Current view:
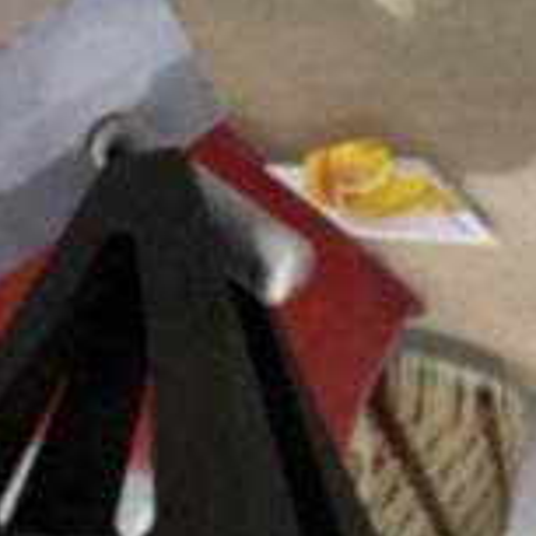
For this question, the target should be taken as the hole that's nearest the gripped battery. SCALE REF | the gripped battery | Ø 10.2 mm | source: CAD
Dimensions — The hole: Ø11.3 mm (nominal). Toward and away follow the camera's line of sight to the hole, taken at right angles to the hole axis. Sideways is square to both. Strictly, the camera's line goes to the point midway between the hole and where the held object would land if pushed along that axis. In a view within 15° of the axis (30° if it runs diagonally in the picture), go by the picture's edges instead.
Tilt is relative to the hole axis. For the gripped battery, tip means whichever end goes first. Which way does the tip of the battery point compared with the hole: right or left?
Left
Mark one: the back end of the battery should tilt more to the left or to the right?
left
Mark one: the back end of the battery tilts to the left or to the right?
right
